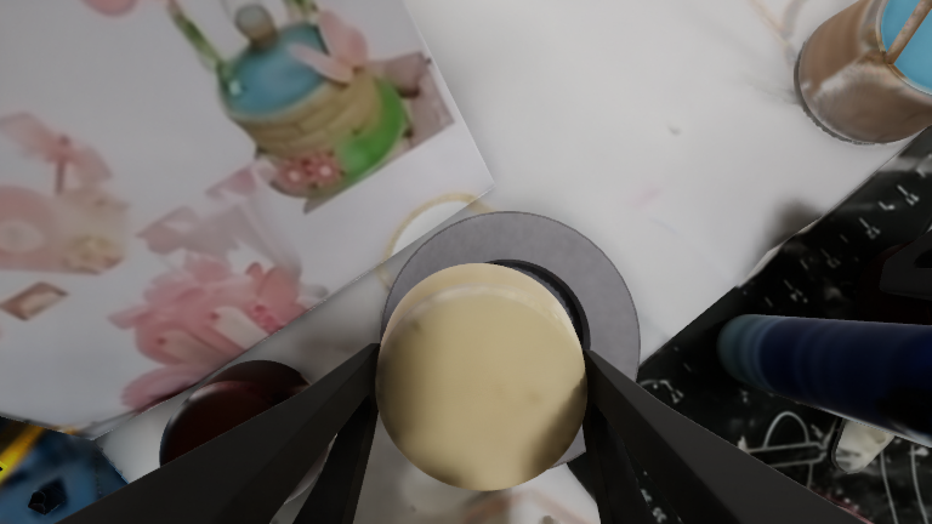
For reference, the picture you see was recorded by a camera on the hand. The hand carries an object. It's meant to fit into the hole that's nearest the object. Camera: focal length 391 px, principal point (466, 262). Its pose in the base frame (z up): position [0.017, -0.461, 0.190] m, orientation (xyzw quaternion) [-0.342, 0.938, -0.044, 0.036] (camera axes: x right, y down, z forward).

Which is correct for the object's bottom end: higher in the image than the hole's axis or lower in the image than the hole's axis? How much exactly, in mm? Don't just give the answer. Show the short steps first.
Leading end at (479, 360), hole at (508, 338)
Gap along the axis ≈ 34.2 mm
Pushed straight in, it lands at (479, 348)
Its miss has a component of 10.2 px down in the image
Scale that way ≈ 2.42 px/mm
Offset = 10.2 / 2.42 = 4.2 mm
=> 4.2 mm lower
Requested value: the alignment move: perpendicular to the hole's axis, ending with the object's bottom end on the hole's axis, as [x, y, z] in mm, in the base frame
[-6.6, -11.1, 0.0]
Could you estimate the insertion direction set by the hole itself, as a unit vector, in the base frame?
[0.00, 0.00, -1.00]
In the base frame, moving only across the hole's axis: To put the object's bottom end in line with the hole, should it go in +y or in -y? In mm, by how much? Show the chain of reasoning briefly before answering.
Move right ≈ 12.1 mm, along [-0.76, -0.64, 0.00]
Move down in the image ≈ -4.2 mm, along [-0.64, 0.76, 0.00]
y: 12.1 × -0.64 + -4.2 × 0.76 = -10.9 mm
=> 10.9 mm -y
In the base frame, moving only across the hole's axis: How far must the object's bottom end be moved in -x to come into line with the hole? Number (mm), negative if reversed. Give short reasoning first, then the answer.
Move right ≈ 12.1 mm, along [-0.76, -0.64, 0.00]
Move down in the image ≈ -4.2 mm, along [-0.64, 0.76, 0.00]
x: 12.1 × -0.76 + -4.2 × -0.64 = -6.5 mm
=> 6.5
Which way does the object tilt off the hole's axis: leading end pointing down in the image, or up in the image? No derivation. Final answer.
Up
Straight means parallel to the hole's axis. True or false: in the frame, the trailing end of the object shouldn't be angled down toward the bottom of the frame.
True
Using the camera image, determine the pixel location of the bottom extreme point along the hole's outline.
(509, 422)
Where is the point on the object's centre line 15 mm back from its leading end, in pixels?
(479, 375)
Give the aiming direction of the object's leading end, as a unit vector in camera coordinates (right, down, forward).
[0.04, -0.05, 1.00]
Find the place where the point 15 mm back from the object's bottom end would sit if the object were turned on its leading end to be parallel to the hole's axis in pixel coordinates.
(479, 367)
